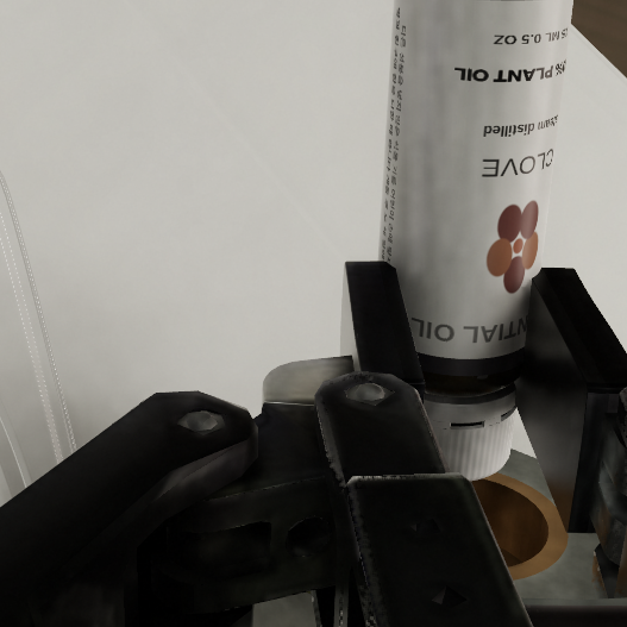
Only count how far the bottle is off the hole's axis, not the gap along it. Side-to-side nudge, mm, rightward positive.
5.3 mm
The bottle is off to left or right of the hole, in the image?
Left
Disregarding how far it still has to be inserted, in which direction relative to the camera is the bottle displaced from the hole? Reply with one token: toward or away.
away
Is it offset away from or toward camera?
Away
